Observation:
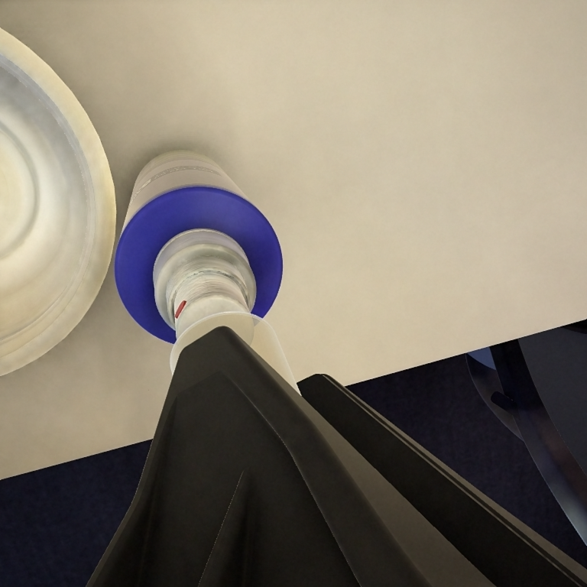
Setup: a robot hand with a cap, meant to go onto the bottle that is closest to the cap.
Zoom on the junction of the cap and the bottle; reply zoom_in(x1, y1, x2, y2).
zoom_in(140, 220, 350, 430)
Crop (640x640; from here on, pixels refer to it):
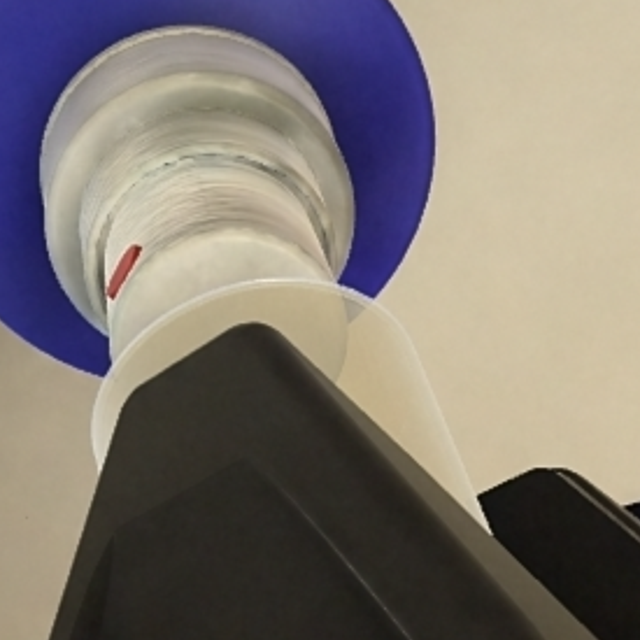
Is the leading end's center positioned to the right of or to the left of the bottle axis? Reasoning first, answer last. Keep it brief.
Leading end at (260, 411), bottle at (231, 344)
Gap along the axis ≈ 11.5 mm
Pushed straight on, it lands at (242, 346)
Its miss has a component of 10.3 px right
Scale that way ≈ 13.91 px/mm
Offset = 10.3 / 13.91 = 0.7 mm
Answer: Right
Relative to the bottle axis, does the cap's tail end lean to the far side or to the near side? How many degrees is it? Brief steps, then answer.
If it were straight, the cap would be seen about 25° from end-on
It's seen about 42° from end-on
Its tail end leans 42 - 25 = 17° to the far side, so its leading end points to the near side
Answer: Far side, 17°
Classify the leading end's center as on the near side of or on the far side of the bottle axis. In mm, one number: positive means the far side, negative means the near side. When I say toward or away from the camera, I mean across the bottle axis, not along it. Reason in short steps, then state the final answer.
Leading end at (260, 411), bottle at (231, 344)
Gap along the axis ≈ 11.5 mm
Pushed straight on, it lands at (242, 346)
Its miss has a component of 4.5 px to the far side
Scale that way ≈ 12.69 px/mm
Offset = 4.5 / 12.69 = 0.4 mm
Answer: 0.4
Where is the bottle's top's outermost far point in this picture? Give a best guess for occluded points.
(259, 449)
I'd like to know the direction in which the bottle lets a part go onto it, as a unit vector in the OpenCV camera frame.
[-0.22, -0.31, 0.92]
